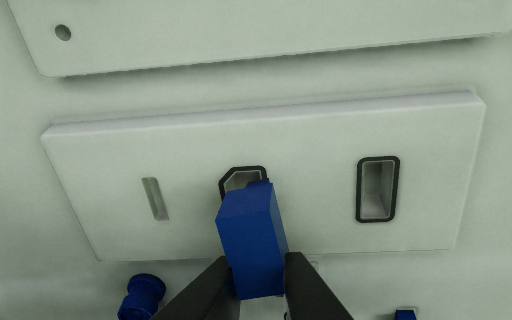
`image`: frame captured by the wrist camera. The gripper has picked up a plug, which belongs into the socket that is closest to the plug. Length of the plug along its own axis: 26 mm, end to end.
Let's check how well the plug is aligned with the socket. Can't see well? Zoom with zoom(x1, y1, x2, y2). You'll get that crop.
zoom(180, 110, 390, 320)
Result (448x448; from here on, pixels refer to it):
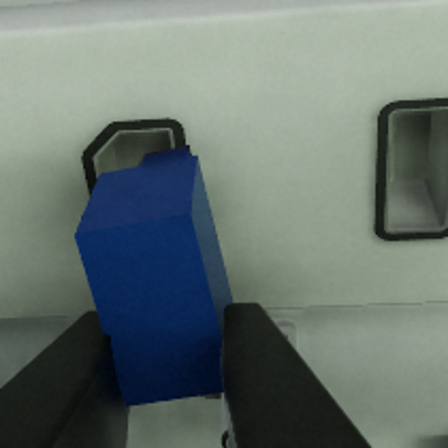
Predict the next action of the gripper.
Swing the plug's back end 3° right and 15° away from the camera, pivoting on its leading end. Move the plug 4.6 mm left. Then push it straight in.
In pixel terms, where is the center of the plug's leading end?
(174, 207)
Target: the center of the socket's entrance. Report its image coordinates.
(141, 190)
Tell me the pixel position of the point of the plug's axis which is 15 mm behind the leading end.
(165, 261)
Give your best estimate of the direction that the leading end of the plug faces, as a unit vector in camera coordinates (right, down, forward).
[0.08, -0.30, 0.95]
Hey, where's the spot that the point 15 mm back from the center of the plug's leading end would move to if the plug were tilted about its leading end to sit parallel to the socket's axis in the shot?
(168, 288)
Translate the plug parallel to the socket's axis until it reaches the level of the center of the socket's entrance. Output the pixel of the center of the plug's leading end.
(175, 195)
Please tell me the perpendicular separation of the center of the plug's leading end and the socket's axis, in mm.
4.6
